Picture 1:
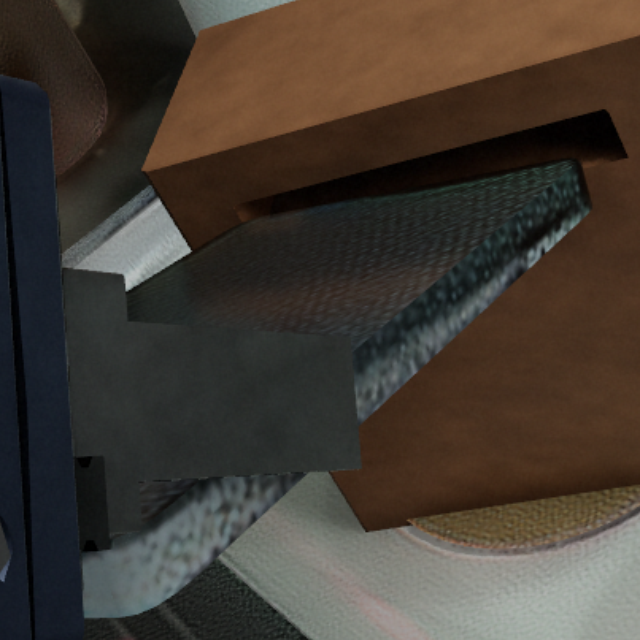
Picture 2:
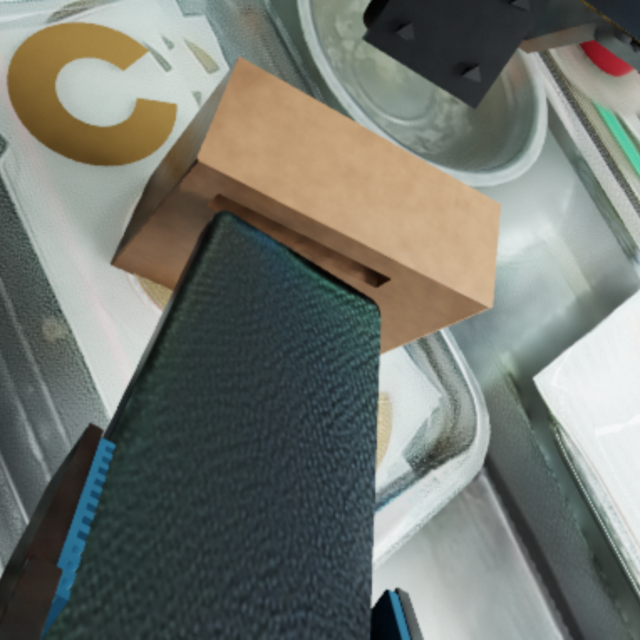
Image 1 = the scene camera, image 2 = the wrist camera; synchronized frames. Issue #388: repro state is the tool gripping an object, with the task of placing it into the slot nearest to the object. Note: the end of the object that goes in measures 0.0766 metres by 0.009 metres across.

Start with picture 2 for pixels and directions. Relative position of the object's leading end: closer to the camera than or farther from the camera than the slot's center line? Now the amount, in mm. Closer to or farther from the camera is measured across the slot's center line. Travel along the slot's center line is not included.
0 mm
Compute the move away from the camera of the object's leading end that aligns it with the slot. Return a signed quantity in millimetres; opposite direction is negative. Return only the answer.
0
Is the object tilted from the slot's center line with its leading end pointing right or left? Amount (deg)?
1.3° left
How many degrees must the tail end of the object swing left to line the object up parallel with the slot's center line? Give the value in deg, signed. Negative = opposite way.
1.3
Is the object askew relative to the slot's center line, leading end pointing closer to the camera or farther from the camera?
farther
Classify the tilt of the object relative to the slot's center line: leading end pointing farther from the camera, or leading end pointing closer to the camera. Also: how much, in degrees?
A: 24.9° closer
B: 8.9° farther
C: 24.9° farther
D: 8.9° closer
C
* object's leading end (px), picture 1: (414, 208)
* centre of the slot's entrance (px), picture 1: (421, 182)
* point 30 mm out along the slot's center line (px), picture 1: (398, 282)
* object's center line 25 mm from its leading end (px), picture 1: (358, 249)
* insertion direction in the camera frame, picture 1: [0.24, -0.65, 0.72]
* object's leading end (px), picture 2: (297, 262)
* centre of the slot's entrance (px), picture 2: (301, 243)
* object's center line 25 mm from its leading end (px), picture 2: (287, 304)
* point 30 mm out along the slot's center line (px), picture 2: (283, 311)
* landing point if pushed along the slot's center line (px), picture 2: (302, 243)
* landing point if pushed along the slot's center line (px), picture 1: (421, 180)
